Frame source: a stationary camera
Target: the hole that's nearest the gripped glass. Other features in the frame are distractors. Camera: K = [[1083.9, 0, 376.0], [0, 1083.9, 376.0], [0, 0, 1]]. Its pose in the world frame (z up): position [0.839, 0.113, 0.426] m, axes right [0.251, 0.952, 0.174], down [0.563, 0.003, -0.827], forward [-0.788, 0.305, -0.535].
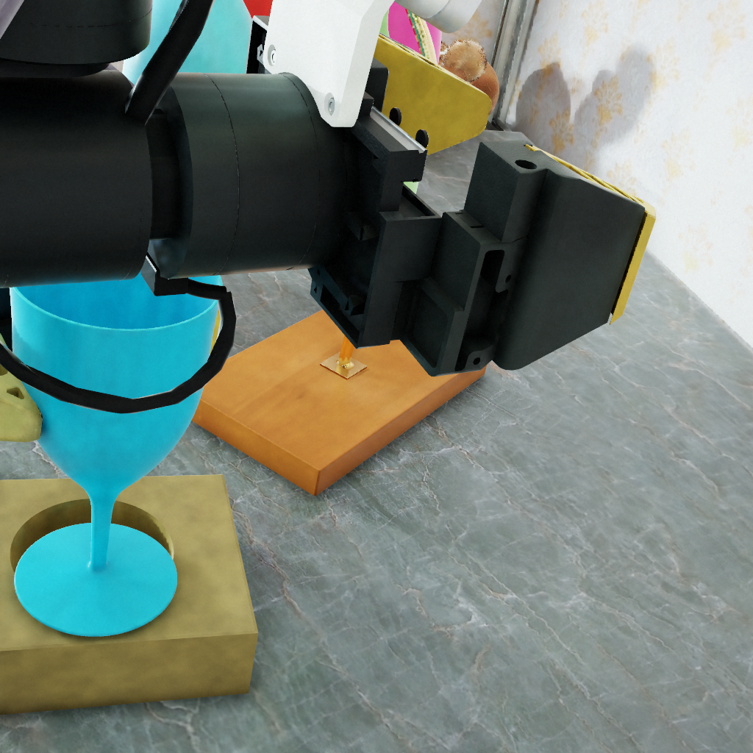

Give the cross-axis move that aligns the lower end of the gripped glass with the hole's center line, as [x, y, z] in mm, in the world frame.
[-21.2, -0.8, 0.0]
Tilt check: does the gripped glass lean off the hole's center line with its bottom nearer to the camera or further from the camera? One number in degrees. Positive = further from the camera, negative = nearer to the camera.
0
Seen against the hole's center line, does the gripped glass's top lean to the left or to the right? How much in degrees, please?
Right, 1 degree
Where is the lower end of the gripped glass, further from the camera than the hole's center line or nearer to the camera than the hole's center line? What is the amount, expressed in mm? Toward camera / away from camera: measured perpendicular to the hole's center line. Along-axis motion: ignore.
Nearer, 21.1 mm
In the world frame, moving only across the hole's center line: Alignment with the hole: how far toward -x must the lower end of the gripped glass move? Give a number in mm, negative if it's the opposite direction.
21.2
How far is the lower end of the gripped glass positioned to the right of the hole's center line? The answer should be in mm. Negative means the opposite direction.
2.5
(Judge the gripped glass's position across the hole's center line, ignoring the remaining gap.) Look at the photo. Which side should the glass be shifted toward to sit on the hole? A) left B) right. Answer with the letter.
A
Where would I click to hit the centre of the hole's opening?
(93, 550)
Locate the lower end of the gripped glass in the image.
(97, 577)
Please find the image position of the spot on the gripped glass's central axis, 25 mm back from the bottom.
(99, 538)
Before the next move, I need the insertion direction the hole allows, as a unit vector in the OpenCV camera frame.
[-0.17, 0.83, 0.54]
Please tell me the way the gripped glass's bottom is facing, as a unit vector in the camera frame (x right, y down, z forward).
[-0.18, 0.82, 0.54]
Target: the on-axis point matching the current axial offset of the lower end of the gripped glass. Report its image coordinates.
(93, 547)
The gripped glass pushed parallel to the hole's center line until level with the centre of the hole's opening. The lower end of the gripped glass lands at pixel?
(97, 580)
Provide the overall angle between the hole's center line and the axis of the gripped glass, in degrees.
1 degree
